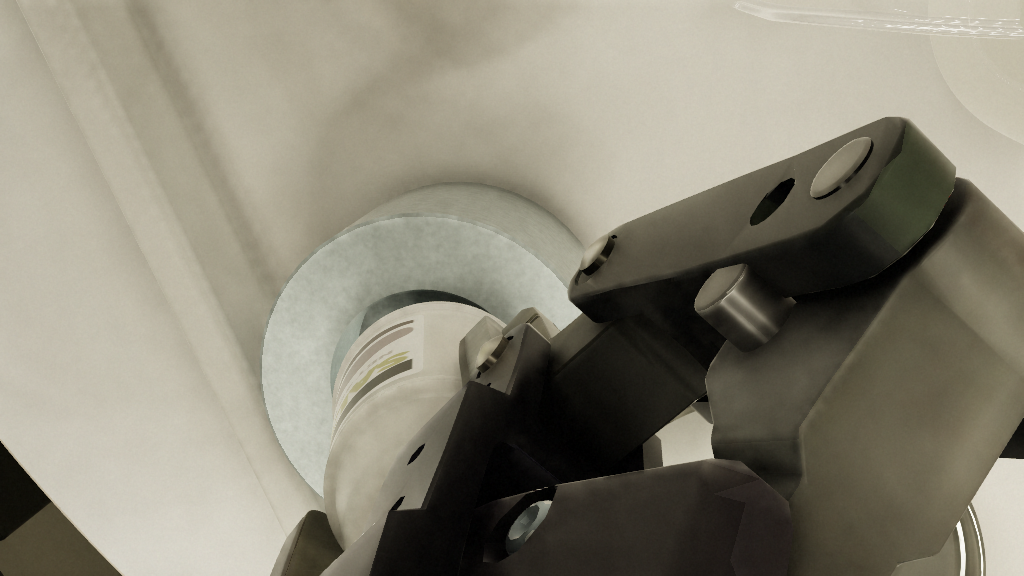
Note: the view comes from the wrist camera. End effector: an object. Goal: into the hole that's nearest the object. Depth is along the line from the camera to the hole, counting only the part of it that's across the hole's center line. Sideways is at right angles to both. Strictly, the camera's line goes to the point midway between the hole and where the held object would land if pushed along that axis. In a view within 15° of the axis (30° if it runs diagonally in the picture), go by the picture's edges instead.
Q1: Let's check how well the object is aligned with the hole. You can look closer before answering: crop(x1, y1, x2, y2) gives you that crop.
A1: crop(220, 126, 670, 576)
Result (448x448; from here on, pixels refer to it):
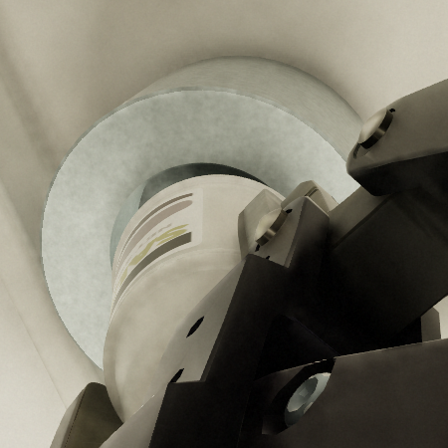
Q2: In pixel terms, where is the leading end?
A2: (218, 276)
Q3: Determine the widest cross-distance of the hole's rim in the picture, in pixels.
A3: 202 px
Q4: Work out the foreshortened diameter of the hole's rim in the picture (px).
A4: 185 px
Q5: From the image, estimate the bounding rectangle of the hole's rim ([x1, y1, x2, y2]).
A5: [109, 162, 308, 352]
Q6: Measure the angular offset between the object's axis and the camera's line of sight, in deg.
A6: 16.6°
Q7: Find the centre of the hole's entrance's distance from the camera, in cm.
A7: 21.7 cm
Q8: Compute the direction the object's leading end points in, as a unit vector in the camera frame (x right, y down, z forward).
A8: [-0.08, -0.17, 0.98]
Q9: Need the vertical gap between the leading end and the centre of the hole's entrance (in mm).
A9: 10.9 mm
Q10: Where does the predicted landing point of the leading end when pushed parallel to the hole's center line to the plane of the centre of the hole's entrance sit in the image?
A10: (227, 258)
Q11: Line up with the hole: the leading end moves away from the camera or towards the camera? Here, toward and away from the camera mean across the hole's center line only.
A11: Away
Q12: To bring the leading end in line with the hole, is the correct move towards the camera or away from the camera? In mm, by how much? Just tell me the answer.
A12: Away, 2.8 mm
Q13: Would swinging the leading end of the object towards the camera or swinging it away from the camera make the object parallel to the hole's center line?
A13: Towards
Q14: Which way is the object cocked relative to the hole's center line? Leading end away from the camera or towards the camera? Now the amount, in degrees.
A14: Away, 10.2°
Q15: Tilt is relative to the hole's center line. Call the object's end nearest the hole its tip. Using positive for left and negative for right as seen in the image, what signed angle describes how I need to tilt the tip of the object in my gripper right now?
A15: -7.5°
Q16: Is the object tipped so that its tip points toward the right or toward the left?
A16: Its tip points toward the left.
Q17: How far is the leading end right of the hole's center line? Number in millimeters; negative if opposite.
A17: 3.8
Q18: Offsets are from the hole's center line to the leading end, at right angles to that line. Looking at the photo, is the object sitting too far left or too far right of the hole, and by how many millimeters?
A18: Too far right, 3.8 mm
